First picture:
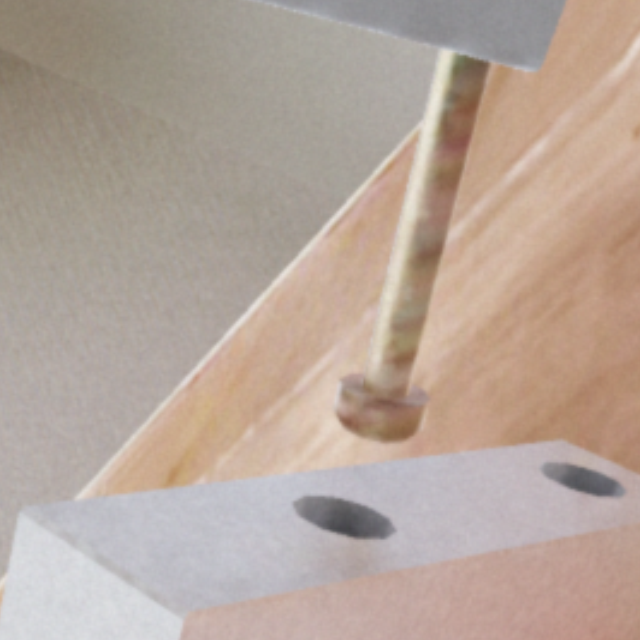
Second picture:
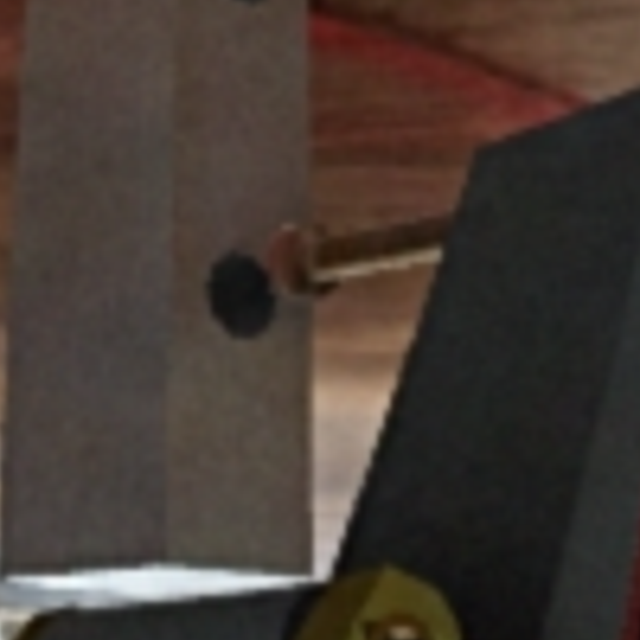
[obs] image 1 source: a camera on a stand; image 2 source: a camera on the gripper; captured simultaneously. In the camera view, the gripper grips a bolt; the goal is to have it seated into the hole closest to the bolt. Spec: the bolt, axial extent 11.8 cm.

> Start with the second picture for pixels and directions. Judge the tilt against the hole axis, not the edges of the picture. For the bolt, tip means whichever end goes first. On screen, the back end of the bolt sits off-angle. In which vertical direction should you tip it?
Up

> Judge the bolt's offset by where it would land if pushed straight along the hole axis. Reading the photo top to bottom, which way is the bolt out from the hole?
Toward the top

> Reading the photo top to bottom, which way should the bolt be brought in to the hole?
Toward the bottom

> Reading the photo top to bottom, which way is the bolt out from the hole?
Toward the top
